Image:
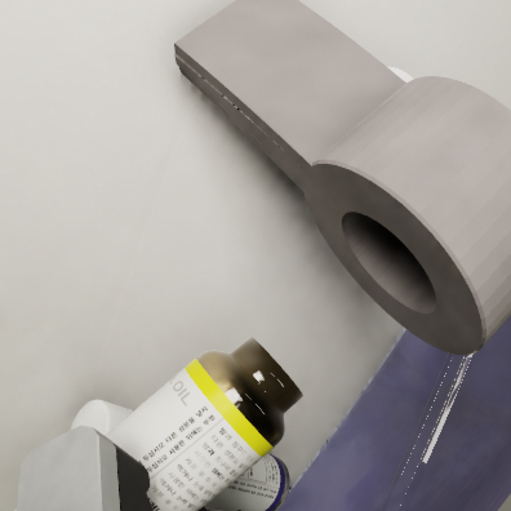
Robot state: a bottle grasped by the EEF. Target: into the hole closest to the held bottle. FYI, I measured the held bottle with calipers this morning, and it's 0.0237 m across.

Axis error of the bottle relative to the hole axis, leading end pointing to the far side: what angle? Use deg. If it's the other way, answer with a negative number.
-1.1
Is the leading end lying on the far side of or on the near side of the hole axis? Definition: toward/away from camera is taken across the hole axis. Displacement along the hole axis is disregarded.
far side
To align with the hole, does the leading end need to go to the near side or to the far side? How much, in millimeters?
1.9 mm to the near side
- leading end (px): (276, 366)
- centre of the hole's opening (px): (387, 263)
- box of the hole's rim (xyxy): [341, 211, 436, 313]
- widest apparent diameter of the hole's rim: 131 px
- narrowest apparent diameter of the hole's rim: 46 px
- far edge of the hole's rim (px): (372, 278)
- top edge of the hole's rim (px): (342, 216)
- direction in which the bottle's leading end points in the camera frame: [0.76, -0.65, 0.03]
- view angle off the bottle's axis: 86.3°
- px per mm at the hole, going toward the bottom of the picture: 4.9
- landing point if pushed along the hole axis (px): (385, 266)
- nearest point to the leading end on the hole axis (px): (277, 365)
